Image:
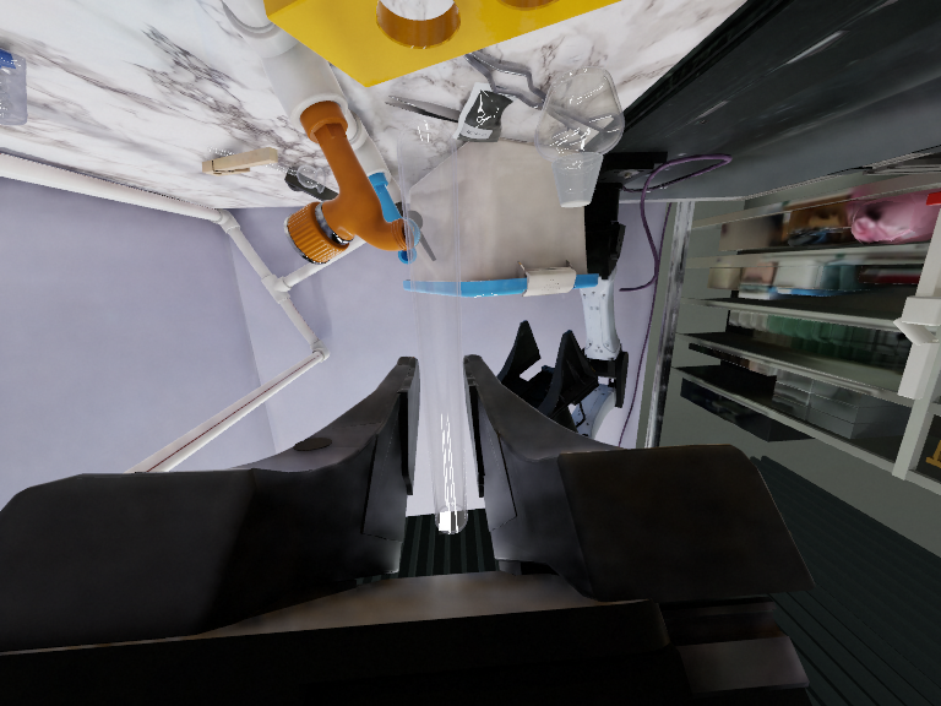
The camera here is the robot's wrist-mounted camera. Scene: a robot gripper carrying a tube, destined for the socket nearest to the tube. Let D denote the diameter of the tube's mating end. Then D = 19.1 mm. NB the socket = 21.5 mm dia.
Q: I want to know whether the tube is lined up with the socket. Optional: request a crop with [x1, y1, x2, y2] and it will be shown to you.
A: [110, 0, 570, 460]
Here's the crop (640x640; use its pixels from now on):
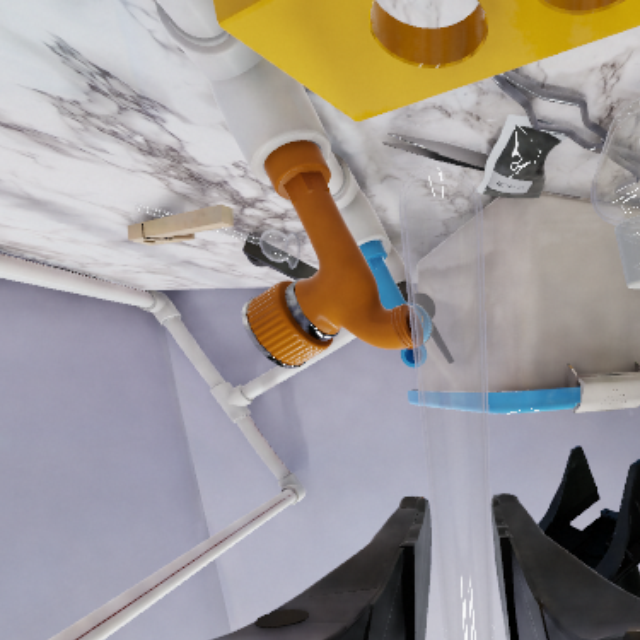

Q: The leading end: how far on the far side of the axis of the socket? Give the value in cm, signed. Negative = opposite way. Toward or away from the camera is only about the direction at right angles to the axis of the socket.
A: +1.0

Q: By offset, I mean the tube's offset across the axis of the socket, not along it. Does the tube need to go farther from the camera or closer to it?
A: Closer to the camera, by 10 mm.

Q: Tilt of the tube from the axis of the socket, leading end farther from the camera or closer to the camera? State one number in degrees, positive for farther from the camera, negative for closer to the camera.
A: -15

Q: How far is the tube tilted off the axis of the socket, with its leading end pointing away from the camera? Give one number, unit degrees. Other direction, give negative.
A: -15

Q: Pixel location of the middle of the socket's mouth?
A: [429, 28]

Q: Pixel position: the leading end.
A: [437, 161]

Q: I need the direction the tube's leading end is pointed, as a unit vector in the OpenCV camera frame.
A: [-0.01, -0.88, -0.48]

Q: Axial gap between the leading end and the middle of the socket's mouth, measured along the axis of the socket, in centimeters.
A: 1.8 cm

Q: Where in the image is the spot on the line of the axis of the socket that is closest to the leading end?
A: [436, 138]

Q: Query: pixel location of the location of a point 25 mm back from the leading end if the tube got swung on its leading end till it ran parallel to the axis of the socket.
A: [445, 281]

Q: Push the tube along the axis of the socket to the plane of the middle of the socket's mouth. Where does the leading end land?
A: [431, 64]

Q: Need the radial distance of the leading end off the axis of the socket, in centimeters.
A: 1.0
